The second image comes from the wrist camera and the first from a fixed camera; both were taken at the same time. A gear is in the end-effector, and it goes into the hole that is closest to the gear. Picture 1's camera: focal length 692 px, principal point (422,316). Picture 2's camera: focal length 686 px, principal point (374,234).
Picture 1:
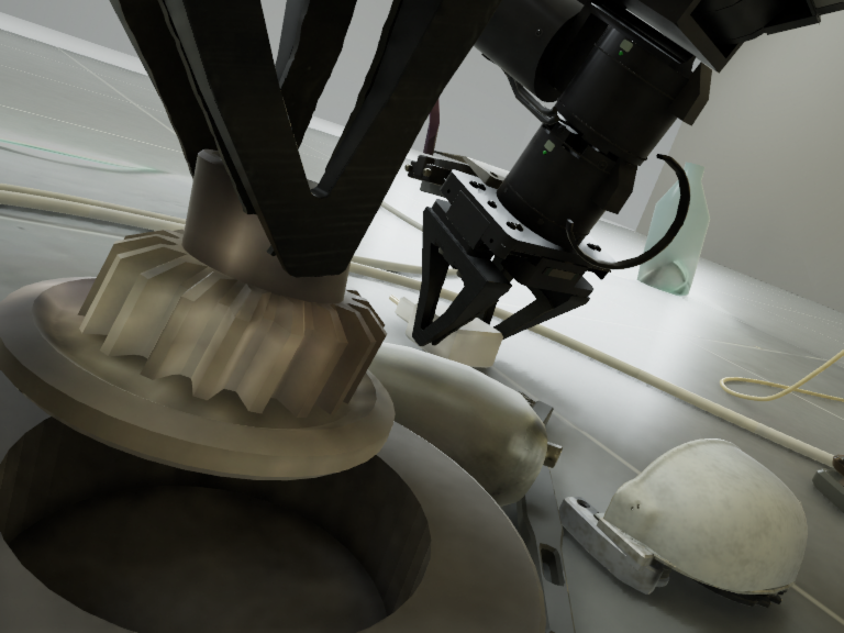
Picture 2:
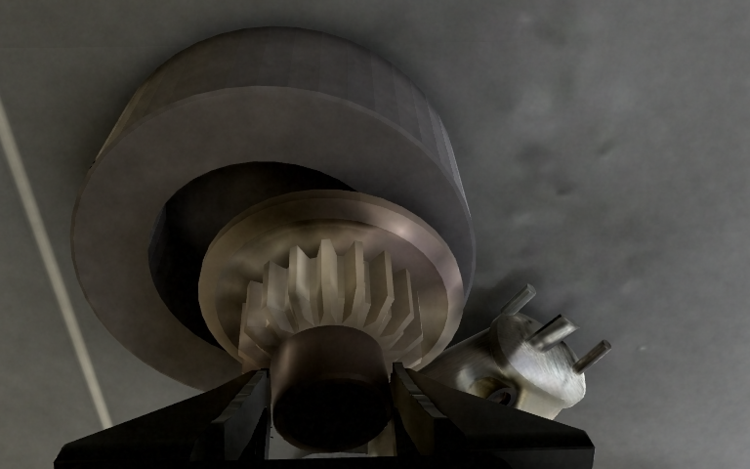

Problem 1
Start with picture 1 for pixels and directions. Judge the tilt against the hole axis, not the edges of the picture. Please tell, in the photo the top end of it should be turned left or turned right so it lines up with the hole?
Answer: left

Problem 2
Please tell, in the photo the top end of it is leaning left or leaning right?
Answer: right

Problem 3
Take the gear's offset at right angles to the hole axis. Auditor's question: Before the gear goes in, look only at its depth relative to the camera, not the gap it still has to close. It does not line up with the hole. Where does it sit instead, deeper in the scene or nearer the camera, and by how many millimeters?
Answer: Deeper in the scene, 14.8 mm

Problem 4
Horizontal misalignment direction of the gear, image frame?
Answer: left
